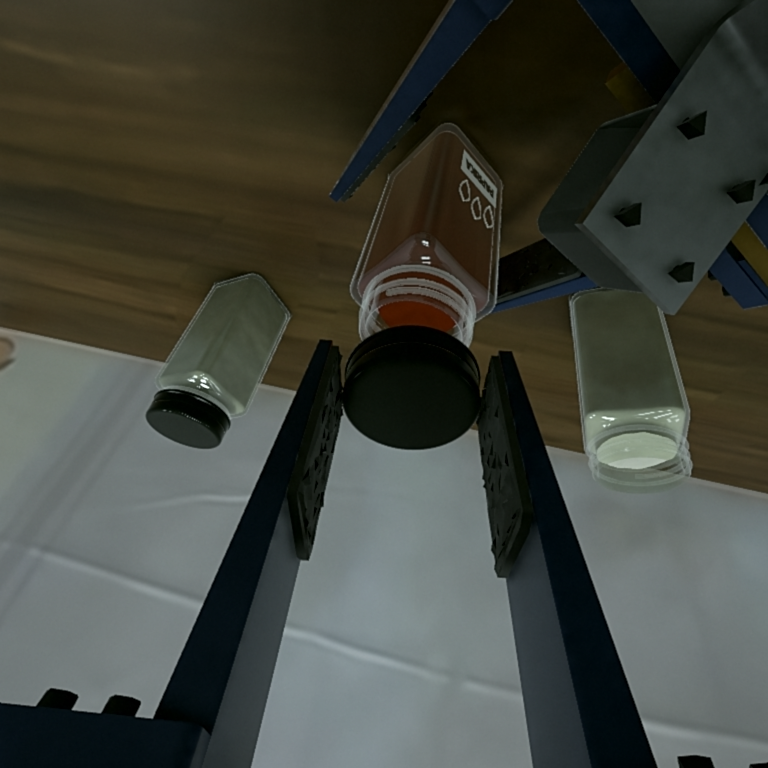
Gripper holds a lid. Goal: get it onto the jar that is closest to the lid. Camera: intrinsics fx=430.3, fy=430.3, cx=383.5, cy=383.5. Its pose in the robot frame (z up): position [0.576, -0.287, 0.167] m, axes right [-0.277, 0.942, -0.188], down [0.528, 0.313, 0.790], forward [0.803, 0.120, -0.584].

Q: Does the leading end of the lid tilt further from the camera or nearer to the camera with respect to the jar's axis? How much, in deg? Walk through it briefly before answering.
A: Leading end at (411, 379)
10 mm back along its center line: (410, 402)
If it were straight, that would be at (406, 405)
The difference has a component of 3.5 px nearer to the camera
At about 1.9 px/mm, that's 3.5 / 1.9 = 1.8 mm
Its back end leans asin(1.8 / 10) = 10° that way, so its leading end points further from the camera
Final answer: further, 10°
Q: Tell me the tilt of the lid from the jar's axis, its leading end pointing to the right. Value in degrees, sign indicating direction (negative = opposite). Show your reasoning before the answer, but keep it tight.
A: Leading end at (411, 379)
10 mm back along its center line: (410, 402)
If it were straight, that would be at (406, 405)
The difference has a component of 3.2 px to the right
At about 3.42 px/mm, that's 3.2 / 3.42 = 0.9 mm
Its back end leans asin(0.9 / 10) = 5° that way, so its leading end points to the left
Final answer: -5
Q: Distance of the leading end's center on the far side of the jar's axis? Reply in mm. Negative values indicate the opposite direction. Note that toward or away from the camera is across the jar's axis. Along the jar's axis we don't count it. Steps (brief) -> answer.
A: Leading end at (411, 379), jar at (412, 339)
Gap along the axis ≈ 14.3 mm
Pushed straight on, it lands at (418, 345)
Its miss has a component of 4.7 px further from the camera
Scale that way ≈ 2.07 px/mm
Offset = 4.7 / 2.07 = 2.3 mm
Final answer: 2.3
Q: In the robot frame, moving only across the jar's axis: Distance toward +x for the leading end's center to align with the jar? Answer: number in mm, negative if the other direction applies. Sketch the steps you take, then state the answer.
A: Move to the right ≈ -2.3 mm, along [-0.21, 0.98, 0.00]
Move further from the camera ≈ -2.3 mm, along [0.98, 0.21, 0.00]
x: -2.3 × -0.21 + -2.3 × 0.98 = -1.8 mm
Final answer: -1.8
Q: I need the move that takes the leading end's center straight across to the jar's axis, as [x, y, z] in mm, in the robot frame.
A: [-1.8, -2.7, 0.0]
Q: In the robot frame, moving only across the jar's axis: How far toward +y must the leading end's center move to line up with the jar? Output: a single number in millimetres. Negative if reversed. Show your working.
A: Move to the right ≈ -2.3 mm, along [-0.21, 0.98, 0.00]
Move further from the camera ≈ -2.3 mm, along [0.98, 0.21, 0.00]
y: -2.3 × 0.98 + -2.3 × 0.21 = -2.7 mm
Final answer: -2.7
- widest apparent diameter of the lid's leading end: 135 px
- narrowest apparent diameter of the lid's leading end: 99 px
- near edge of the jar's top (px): (420, 297)
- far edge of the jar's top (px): (406, 372)
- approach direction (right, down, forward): [0.19, -0.79, 0.58]
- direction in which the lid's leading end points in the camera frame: [0.08, -0.68, 0.72]
